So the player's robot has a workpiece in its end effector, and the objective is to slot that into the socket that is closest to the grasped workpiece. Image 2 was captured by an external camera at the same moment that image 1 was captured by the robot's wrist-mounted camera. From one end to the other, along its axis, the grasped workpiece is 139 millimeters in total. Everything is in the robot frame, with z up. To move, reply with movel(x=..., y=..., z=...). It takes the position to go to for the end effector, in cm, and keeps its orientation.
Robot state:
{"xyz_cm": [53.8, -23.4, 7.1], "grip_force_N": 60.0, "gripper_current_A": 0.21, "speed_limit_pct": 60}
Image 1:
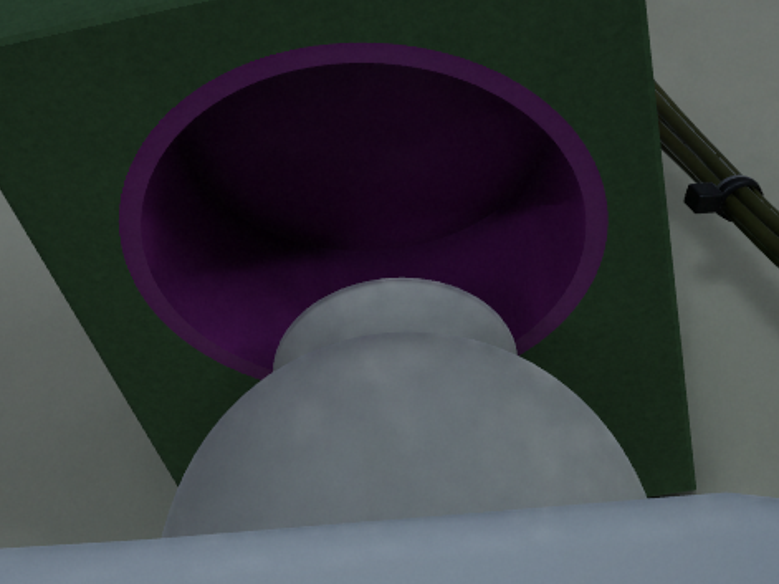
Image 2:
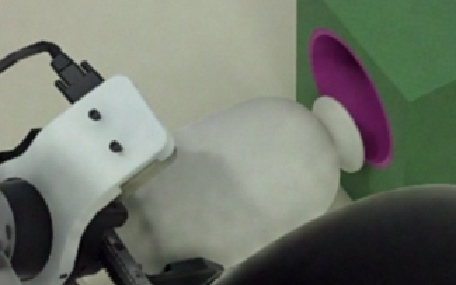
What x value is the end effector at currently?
53.8
